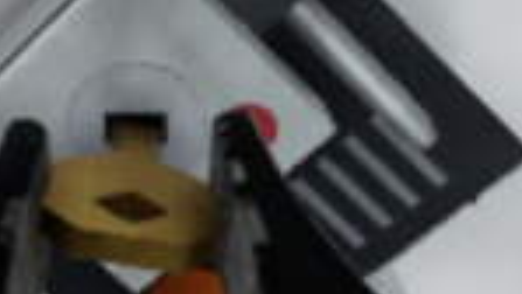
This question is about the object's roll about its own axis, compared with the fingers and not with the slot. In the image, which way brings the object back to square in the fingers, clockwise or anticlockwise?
anticlockwise

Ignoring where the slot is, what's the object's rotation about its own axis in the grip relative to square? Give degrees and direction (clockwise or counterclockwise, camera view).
10° clockwise

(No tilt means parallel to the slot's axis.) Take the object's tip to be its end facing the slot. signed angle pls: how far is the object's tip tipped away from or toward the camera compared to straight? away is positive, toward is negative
+6°

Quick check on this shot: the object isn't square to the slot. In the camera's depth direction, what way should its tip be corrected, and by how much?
Toward the camera, 6°

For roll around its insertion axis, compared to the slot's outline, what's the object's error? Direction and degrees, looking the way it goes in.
Clockwise 10°
